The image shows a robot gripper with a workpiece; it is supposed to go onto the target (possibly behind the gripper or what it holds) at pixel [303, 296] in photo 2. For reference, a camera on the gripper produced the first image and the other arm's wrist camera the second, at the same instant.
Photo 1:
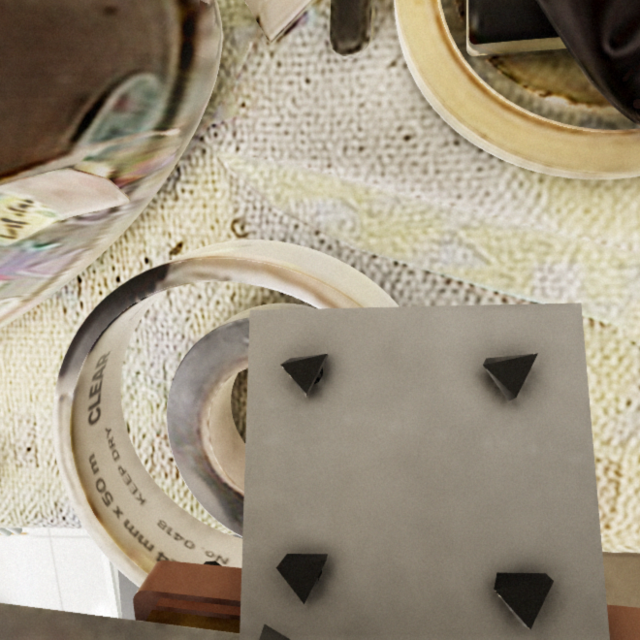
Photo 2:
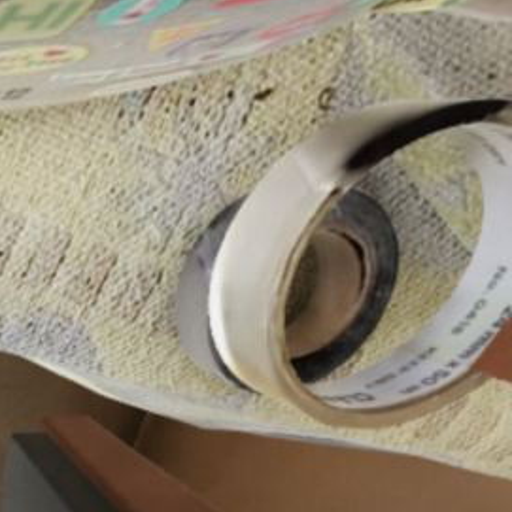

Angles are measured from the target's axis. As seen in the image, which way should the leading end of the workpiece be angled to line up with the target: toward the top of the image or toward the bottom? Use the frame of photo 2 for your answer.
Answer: bottom
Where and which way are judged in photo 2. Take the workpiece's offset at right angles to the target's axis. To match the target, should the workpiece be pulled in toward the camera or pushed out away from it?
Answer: Pulled in
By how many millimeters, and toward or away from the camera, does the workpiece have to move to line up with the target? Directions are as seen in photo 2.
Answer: 1.3 mm toward the camera.
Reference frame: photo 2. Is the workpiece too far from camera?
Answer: Yes
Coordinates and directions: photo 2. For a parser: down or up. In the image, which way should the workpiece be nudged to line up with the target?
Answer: down
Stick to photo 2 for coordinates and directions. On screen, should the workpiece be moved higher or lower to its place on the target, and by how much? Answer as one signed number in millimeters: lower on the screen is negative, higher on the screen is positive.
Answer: -12.8 mm
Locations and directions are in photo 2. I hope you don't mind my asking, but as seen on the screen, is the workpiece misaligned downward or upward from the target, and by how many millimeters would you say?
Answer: Upward, 12.8 mm
